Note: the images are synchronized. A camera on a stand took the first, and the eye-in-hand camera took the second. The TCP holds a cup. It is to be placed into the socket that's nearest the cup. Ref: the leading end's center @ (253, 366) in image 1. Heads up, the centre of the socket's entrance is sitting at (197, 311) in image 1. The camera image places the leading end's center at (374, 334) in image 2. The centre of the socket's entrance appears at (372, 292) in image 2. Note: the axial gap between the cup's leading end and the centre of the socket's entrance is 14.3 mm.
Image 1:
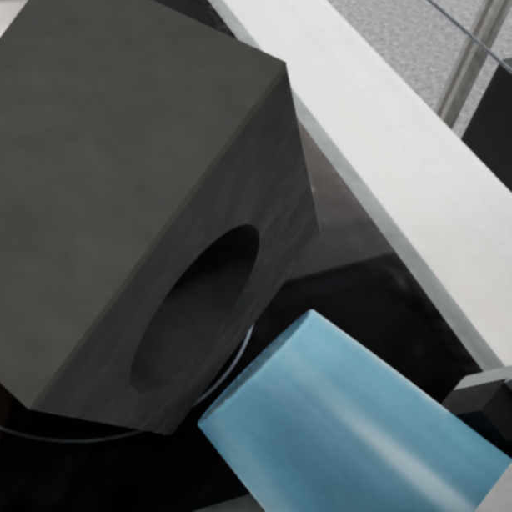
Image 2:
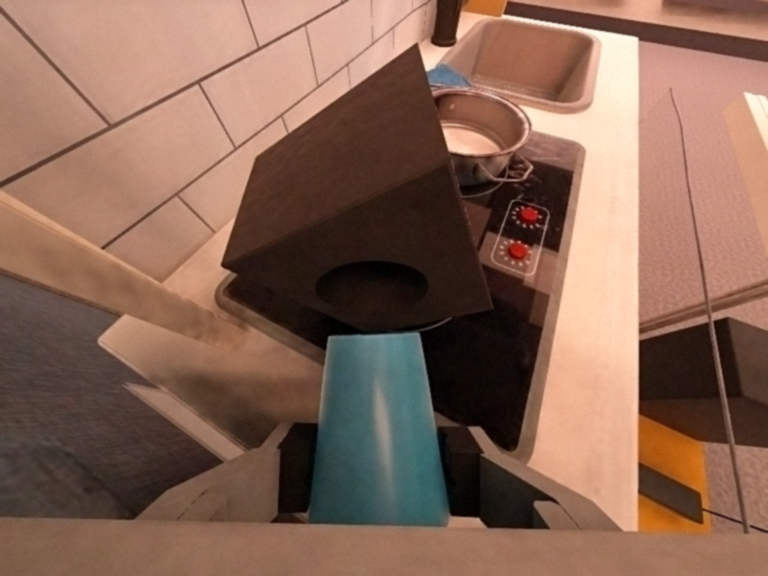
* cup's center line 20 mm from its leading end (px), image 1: (332, 443)
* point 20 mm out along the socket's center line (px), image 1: (282, 372)
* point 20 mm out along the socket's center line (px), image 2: (374, 347)
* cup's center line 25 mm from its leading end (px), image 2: (376, 410)
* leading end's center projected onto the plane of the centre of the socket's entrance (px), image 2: (373, 297)
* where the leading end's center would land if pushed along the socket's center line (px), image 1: (195, 324)
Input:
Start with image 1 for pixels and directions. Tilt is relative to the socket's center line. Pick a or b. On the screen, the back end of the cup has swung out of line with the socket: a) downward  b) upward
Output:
a
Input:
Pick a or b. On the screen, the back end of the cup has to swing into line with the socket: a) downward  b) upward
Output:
b
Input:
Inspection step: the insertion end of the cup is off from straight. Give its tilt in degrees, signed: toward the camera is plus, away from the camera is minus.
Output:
14°
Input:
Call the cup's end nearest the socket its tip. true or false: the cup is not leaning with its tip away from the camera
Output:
true
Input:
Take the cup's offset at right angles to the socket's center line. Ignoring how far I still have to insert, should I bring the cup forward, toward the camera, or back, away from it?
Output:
I should bring it forward.
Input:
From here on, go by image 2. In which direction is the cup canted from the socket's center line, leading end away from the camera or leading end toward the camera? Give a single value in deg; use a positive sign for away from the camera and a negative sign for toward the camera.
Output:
-17
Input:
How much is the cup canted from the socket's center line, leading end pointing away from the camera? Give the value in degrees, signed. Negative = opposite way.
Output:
-17
